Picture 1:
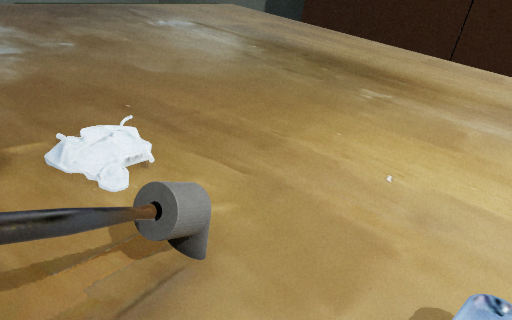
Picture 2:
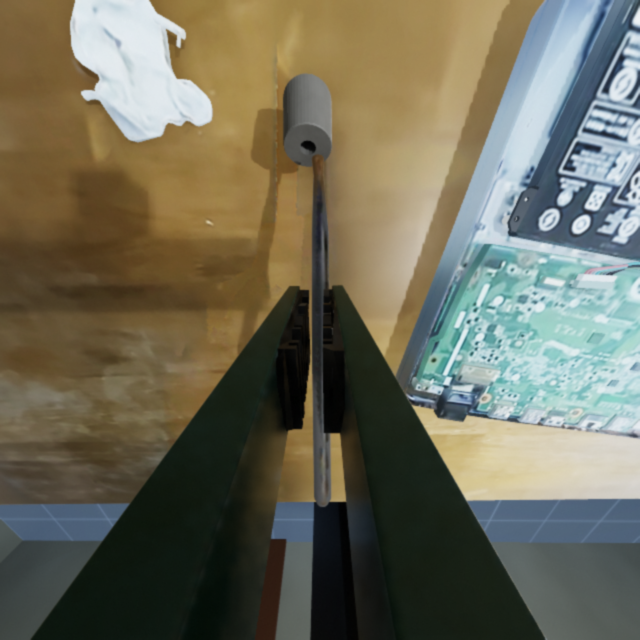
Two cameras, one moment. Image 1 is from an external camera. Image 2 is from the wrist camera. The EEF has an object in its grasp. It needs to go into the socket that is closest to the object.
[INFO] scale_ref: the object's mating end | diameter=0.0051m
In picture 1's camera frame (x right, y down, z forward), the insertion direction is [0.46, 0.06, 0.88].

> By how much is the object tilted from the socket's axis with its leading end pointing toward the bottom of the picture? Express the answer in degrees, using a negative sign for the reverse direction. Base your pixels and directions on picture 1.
-1
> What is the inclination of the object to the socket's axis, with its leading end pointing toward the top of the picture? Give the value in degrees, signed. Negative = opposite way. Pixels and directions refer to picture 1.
1
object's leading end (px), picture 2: (317, 159)
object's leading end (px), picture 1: (150, 211)
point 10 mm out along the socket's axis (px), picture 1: (133, 212)
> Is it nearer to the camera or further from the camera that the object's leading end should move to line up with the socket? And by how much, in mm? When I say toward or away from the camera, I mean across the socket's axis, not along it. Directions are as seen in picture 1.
further, 5 mm
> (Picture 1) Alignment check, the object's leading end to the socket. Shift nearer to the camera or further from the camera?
further
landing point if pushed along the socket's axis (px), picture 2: (317, 142)
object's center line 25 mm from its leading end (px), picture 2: (318, 219)
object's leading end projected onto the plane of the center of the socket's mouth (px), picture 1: (165, 210)
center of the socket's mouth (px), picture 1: (154, 211)
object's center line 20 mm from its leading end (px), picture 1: (100, 217)
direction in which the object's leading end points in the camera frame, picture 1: [0.47, 0.04, 0.88]
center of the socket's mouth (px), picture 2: (307, 148)
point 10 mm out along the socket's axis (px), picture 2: (308, 170)
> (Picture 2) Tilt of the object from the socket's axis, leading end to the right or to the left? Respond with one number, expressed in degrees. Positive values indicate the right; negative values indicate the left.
0
